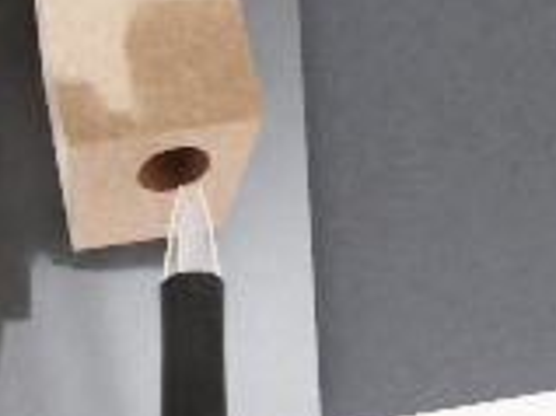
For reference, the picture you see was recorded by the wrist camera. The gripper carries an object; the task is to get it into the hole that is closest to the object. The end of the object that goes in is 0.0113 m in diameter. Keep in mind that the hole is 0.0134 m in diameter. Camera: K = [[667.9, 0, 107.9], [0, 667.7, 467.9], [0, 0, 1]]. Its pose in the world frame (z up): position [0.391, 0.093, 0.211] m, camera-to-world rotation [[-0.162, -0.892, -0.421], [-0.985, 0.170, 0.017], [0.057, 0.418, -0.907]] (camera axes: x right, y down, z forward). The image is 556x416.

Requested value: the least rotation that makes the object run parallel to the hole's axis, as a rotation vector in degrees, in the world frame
[5, 1, 8]
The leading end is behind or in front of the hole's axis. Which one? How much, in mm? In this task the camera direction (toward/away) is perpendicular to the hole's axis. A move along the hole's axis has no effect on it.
In front, 3.8 mm
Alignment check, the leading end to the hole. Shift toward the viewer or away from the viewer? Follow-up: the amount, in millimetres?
Away, 3.8 mm
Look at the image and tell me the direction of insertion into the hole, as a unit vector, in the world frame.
[0.84, 0.00, -0.54]
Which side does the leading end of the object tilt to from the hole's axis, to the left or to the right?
Right
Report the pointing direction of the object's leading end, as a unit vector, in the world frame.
[0.84, -0.17, -0.52]
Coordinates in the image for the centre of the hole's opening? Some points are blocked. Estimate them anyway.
(173, 170)
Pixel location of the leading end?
(190, 187)
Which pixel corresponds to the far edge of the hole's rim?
(177, 189)
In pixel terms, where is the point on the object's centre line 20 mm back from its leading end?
(192, 300)
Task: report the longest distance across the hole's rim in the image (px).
77 px
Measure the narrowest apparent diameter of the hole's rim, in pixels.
41 px
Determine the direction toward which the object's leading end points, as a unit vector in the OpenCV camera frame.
[0.00, -0.99, 0.12]
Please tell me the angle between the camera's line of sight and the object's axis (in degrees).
61°
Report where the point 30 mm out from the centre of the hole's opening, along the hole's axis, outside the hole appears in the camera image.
(204, 329)
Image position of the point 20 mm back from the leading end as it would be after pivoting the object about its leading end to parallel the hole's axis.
(212, 297)
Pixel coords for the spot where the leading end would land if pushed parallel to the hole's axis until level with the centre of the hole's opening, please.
(183, 155)
